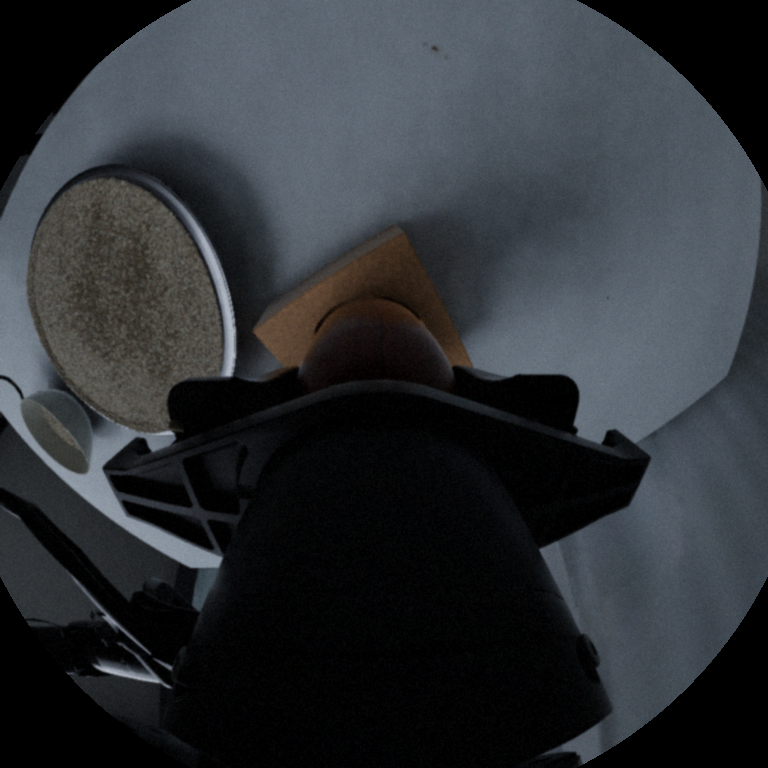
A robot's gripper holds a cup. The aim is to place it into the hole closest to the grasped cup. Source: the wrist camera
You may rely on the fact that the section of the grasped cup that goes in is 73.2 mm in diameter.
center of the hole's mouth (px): (370,352)
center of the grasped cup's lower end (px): (371,347)
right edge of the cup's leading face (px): (425,342)
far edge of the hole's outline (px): (375,398)
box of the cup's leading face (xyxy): [316, 297, 425, 388]
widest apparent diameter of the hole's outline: 119 px
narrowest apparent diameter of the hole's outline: 102 px
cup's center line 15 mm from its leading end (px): (372,362)
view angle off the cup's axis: 33°
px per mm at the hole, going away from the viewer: 1.4
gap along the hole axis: 8.4 mm
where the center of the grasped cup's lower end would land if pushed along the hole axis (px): (370,340)

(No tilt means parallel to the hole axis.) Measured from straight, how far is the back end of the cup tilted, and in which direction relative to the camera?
3°, away from the camera

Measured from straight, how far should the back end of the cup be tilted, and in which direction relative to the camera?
3°, toward the camera

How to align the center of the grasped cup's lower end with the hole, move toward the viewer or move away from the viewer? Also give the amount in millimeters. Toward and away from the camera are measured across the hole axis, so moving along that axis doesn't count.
8.0 mm away

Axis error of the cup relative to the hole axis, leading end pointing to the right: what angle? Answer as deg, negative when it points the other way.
1

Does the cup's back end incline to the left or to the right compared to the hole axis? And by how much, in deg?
1° left
